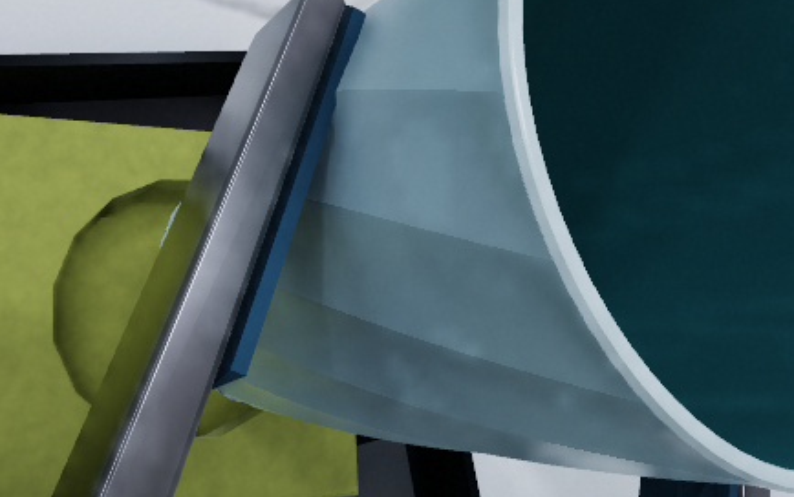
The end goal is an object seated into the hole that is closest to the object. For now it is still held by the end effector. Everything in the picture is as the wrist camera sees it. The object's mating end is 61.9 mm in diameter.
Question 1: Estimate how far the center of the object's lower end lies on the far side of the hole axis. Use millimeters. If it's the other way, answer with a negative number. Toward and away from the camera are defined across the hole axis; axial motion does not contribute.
13

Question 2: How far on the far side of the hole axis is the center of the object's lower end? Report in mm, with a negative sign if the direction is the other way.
13

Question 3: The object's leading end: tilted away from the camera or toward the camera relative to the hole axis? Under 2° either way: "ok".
Toward

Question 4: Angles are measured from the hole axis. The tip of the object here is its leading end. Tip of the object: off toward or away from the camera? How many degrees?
Toward, 5.7°

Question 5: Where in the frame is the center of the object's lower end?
[281, 277]

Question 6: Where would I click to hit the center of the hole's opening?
[189, 305]

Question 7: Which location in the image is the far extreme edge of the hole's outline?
[304, 265]

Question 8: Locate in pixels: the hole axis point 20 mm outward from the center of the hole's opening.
[215, 296]

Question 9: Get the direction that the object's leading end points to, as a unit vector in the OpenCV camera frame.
[-0.58, 0.27, 0.77]

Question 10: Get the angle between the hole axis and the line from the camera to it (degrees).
17.3

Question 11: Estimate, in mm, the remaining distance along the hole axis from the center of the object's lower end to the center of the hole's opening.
28 mm

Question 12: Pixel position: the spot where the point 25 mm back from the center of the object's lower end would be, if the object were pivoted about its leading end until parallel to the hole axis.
[326, 261]

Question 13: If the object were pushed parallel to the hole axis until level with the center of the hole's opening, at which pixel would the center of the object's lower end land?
[240, 291]

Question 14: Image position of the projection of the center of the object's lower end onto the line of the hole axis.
[226, 292]

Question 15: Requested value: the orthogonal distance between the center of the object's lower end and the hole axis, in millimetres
13
